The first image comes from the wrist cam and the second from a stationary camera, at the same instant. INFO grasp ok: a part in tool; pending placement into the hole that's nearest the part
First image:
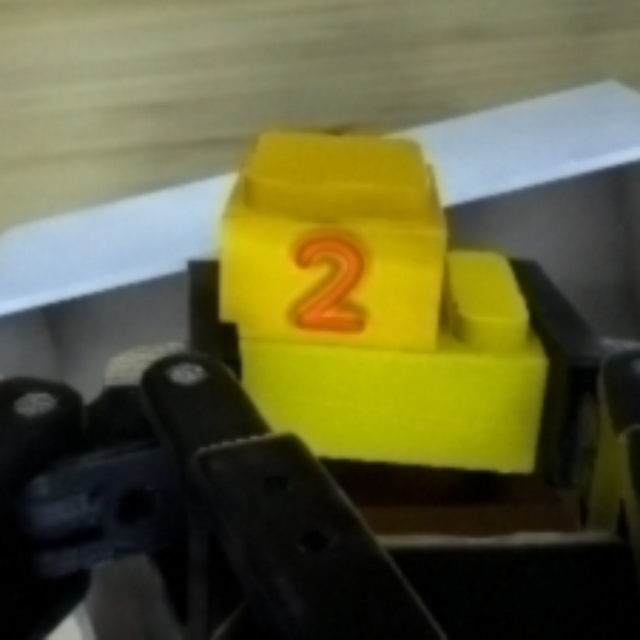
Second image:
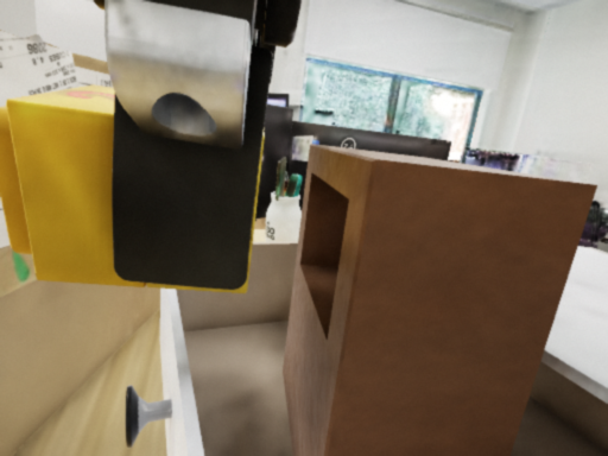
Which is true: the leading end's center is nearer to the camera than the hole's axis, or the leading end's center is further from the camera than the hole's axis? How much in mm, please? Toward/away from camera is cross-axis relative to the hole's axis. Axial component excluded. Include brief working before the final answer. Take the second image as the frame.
The second image: leading end at [255, 182], hole at [317, 241]
The first image: leading end at [371, 406], hole at [402, 451]
Let g be the gap along the axis, d the offset away from the second image's camera, and s the offset downward in the second image
s ≈ -13.9 mm
In the second image it looks 16.0 mm out along the axis: 0.98 g + 0.2 d + 0.01 s = 16.0
In the first image it looks -5.7 mm across the axis (right is positive): 0.89 d - 0.46 s = -5.7
Solving: g = 19.2 mm, d = -13.6 mm
Answer: 13.6 mm nearer
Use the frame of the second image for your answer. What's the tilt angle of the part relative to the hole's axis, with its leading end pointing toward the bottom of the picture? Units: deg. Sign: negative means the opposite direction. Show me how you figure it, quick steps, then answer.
Leading end at [255, 182]
30 mm back along its center line: [123, 167]
If it were straight, that would be at [123, 169]
The difference has a component of 2.1 px toward the top of the picture
At about 4.42 px/mm, that's 2.1 / 4.42 = 0.5 mm
Its tail end leans asin(0.5 / 30) = 1° that way, so its leading end points toward the bottom of the picture
Answer: 1
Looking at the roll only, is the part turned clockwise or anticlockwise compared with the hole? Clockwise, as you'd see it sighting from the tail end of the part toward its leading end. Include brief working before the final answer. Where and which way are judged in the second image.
Across its leading end, its midline runs from [249, 240] to [263, 114]
Matched to the hole, that would run from [249, 244] to [262, 114]
So it's rolled about 10° clockwise
Answer: Clockwise
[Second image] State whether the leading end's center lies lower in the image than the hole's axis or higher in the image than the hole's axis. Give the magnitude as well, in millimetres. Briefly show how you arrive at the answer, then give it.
Leading end at [255, 182], hole at [317, 241]
Gap along the axis ≈ 19.4 mm
Pushed straight in, it lands at [333, 190]
Its miss has a component of 51.6 px toward the top of the picture
Scale that way ≈ 3.71 px/mm
Offset = 51.6 / 3.71 = 13.9 mm
Answer: 13.9 mm higher
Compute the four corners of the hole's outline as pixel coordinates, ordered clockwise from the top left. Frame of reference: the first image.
[263, 406], [502, 403], [565, 503], [280, 509]
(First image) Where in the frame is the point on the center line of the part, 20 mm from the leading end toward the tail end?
[379, 297]
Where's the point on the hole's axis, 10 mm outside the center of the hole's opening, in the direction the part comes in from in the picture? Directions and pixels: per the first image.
[406, 404]
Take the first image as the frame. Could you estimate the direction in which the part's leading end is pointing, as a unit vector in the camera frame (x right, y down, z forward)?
[-0.03, 0.95, 0.31]
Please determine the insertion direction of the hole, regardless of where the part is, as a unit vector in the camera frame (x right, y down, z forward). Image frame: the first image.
[-0.03, 0.95, 0.30]
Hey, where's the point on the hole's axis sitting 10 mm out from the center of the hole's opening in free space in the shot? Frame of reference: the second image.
[283, 238]
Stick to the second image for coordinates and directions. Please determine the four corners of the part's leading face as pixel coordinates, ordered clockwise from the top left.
[262, 103], [264, 135], [246, 295], [251, 206]
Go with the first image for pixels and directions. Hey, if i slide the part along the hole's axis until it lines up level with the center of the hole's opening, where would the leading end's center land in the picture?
[364, 506]
